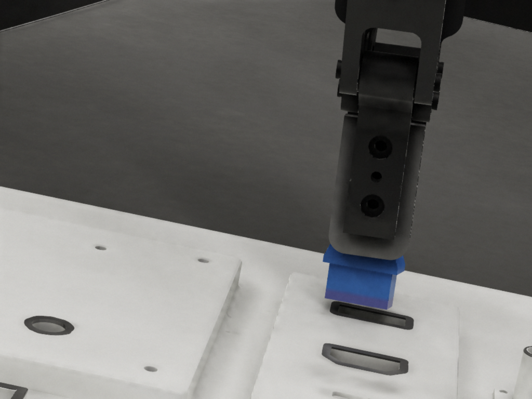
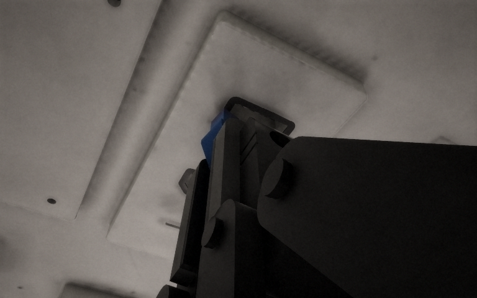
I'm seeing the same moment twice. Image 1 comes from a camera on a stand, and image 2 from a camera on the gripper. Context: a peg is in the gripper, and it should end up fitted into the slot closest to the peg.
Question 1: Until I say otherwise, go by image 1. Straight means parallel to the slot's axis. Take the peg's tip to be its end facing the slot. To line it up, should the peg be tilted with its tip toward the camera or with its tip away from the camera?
Tilt it 8° with its tip away from the camera.
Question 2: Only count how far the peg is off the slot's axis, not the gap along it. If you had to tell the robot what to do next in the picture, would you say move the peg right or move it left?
I'd say move it right.
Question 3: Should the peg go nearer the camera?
No
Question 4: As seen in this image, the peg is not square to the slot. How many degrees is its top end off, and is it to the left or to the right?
3 degrees, to the left
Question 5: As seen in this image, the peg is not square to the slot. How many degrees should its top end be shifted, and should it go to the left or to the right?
3 degrees, to the right
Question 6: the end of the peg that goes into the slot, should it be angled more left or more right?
left
